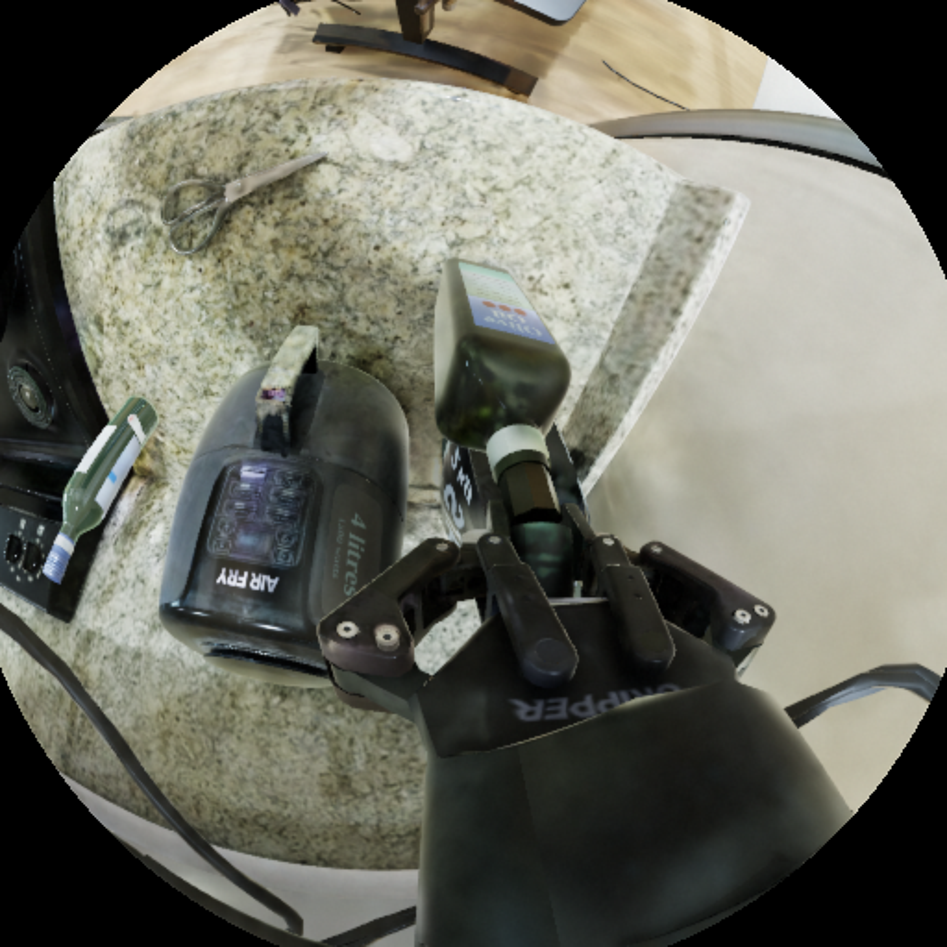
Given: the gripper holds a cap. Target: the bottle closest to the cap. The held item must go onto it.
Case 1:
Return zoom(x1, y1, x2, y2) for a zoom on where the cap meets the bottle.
zoom(440, 420, 630, 610)
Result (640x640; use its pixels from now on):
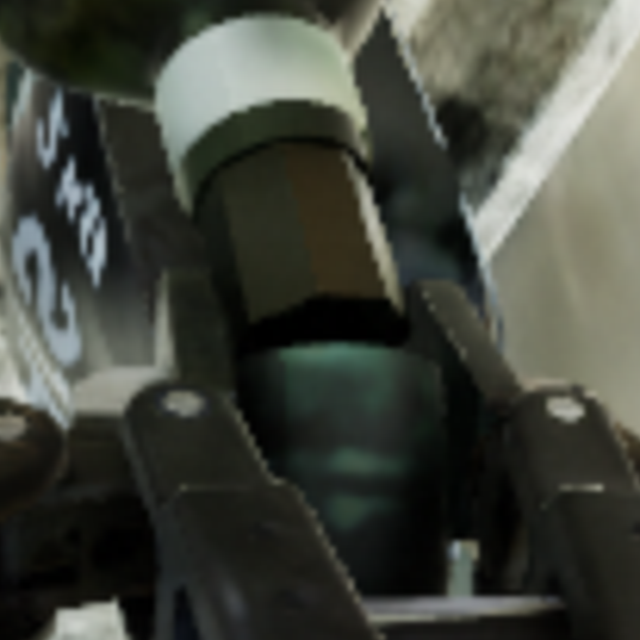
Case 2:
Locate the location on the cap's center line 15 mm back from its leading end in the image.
(327,492)
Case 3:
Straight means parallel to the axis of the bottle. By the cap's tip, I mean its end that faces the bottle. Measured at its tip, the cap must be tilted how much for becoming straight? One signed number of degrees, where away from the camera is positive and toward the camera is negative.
+14°
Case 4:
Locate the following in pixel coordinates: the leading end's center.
(325,380)
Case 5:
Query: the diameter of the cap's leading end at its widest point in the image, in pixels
232
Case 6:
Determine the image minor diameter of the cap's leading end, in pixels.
65
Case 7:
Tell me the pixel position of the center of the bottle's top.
(320,348)
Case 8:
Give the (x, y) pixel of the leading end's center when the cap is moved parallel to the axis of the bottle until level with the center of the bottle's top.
(318,349)
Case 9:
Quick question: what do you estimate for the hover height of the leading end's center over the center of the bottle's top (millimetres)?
4.8
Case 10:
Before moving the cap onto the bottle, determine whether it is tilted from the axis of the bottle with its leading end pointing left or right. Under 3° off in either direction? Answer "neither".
right
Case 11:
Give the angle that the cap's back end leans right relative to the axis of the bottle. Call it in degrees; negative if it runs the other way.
-12
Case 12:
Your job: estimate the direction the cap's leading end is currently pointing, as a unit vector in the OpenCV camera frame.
[0.04, -0.90, 0.44]
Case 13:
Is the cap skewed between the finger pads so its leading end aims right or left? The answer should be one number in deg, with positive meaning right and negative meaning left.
0
